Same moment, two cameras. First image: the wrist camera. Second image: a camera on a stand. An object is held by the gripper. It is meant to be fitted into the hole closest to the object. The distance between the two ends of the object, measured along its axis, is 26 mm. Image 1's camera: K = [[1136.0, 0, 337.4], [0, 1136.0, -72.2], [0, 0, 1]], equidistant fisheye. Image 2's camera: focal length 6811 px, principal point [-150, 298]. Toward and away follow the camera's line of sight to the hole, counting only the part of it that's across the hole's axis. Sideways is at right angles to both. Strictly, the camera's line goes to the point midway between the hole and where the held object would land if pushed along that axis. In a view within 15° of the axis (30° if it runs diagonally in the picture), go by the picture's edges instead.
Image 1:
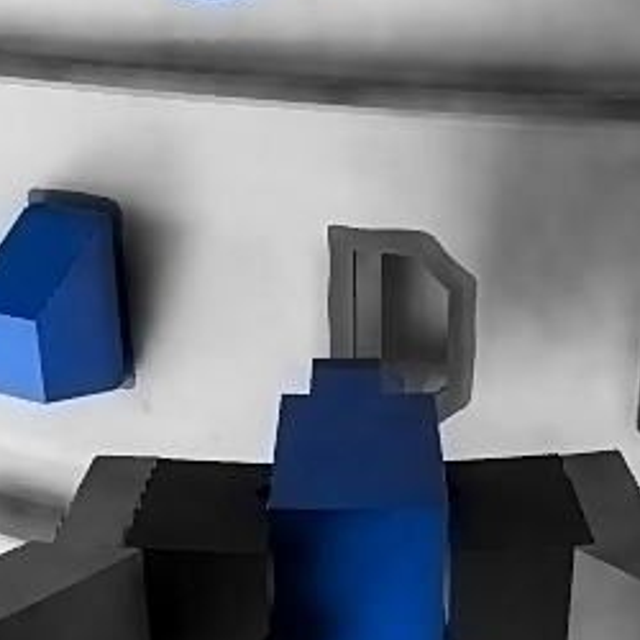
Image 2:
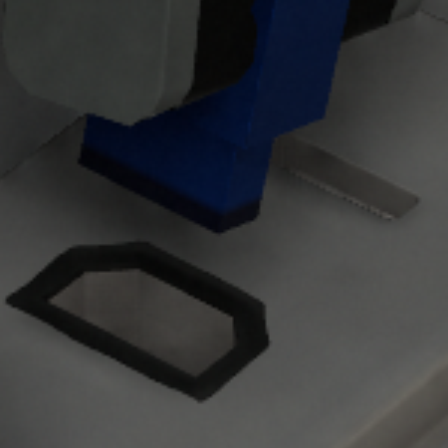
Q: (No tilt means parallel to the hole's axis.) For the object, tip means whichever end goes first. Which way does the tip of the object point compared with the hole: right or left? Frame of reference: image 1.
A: Left
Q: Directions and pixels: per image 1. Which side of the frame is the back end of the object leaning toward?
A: Right
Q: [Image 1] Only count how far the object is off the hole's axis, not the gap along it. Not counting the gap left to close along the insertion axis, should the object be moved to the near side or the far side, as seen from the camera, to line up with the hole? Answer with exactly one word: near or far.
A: near
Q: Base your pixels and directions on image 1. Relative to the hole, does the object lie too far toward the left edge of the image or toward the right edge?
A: It lies too far toward the right edge.
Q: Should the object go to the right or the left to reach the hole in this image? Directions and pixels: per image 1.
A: The left
